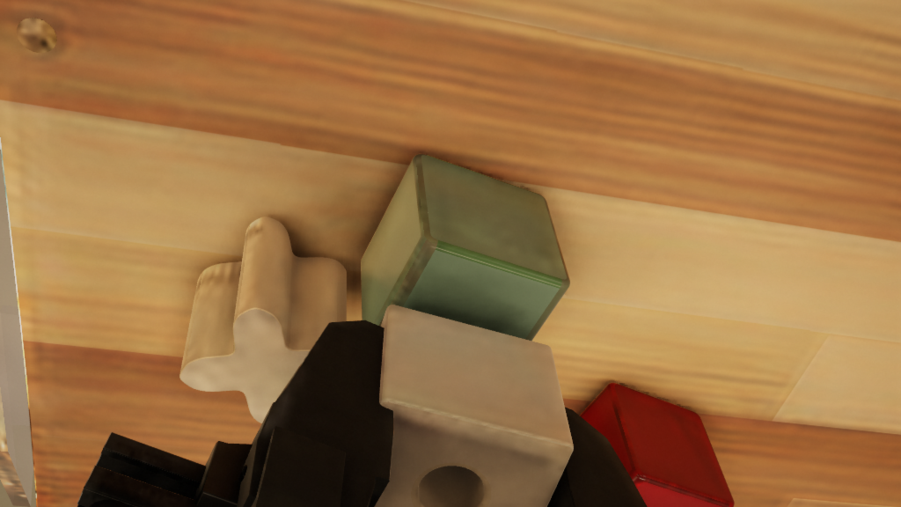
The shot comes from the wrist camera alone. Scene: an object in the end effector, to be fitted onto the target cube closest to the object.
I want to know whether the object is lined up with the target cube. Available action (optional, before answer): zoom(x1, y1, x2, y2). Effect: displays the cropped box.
zoom(250, 97, 660, 507)
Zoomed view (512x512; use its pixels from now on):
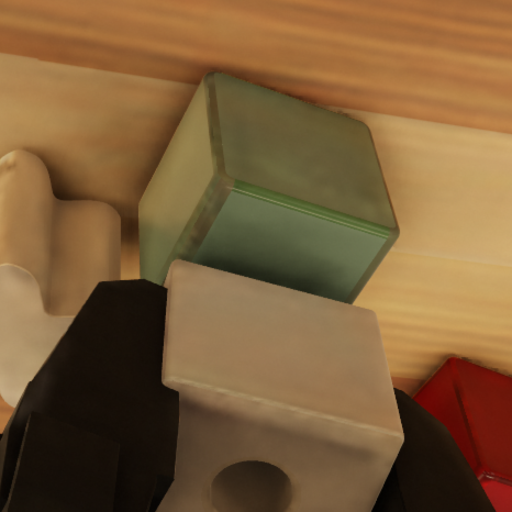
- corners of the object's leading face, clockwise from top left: (172, 254), (378, 309), (311, 465), (118, 418)
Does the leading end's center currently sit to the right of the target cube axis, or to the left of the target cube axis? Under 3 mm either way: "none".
left
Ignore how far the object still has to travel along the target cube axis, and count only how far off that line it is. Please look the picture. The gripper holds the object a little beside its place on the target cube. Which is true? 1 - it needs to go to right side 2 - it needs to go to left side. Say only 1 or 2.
1
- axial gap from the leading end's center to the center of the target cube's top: 8 mm
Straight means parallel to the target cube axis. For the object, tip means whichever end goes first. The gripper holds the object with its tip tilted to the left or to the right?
The tip is tilted to the right.
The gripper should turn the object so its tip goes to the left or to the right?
So the tip goes to the left.
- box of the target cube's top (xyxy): [139, 178, 404, 369]
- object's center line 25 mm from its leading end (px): (248, 480)
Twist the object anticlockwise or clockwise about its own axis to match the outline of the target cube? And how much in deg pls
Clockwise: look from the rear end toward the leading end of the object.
clockwise, 7°
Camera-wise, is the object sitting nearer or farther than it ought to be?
farther
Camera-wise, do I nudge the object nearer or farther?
nearer
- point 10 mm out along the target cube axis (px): (277, 330)
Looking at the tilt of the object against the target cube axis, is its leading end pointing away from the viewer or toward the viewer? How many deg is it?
away, 12°
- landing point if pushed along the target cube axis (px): (240, 323)
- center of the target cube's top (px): (269, 281)
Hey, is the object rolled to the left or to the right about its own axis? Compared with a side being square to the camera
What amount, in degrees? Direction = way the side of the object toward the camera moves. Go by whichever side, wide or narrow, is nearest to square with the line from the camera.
right, 19°
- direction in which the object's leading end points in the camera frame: [-0.02, -0.45, 0.89]
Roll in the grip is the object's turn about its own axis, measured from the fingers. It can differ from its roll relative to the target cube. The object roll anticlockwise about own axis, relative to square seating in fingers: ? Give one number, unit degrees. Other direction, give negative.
9
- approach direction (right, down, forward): [-0.09, -0.62, 0.78]
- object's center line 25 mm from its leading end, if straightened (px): (262, 509)
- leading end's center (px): (245, 365)
